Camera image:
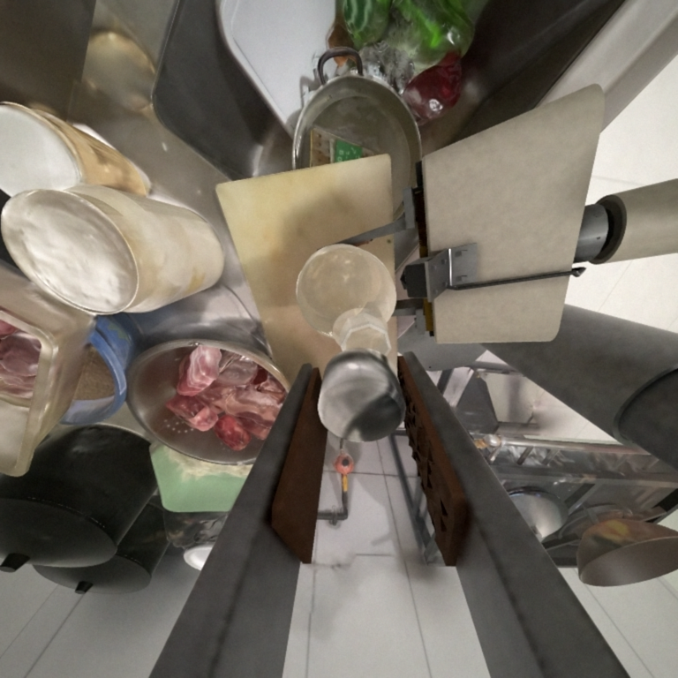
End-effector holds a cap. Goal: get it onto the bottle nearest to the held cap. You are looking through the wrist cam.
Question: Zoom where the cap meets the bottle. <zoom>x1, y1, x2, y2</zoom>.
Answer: <zoom>290, 270, 460, 440</zoom>
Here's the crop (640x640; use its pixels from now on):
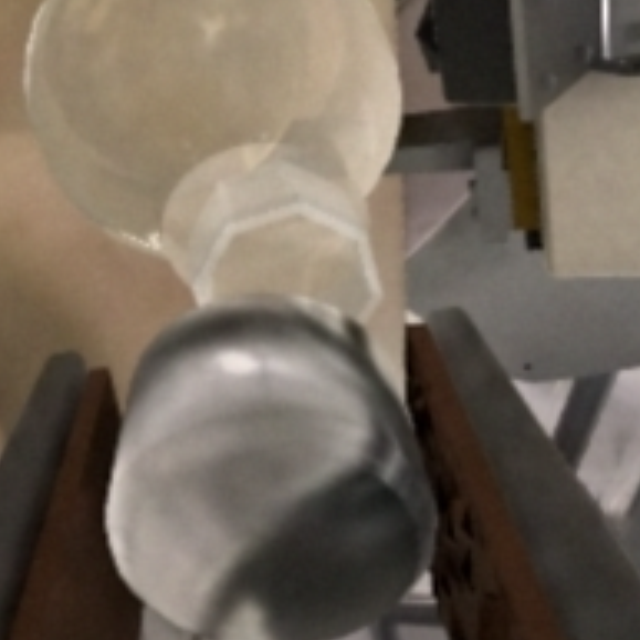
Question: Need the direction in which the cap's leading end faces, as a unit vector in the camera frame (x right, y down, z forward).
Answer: [0.05, -0.49, 0.87]
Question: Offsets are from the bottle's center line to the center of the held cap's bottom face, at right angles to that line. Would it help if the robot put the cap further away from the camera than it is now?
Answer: No
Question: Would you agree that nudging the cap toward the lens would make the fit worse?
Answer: No
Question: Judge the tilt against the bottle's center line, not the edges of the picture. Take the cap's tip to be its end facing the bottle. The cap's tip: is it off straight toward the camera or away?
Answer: Toward, by 3°.
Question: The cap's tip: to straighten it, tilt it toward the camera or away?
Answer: Away, by 3°.
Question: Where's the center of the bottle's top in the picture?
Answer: (288, 292)
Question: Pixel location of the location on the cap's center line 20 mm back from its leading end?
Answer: (270, 557)
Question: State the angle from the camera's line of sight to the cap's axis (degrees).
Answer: 40 degrees
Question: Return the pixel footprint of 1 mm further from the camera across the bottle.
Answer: 6.9
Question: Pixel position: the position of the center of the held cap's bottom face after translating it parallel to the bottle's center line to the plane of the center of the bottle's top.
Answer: (247, 327)
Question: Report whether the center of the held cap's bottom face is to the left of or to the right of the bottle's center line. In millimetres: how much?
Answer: left, 6 mm
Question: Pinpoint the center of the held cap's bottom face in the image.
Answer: (263, 408)
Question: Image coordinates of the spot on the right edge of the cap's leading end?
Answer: (400, 384)
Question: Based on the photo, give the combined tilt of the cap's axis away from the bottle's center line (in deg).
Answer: 7 degrees
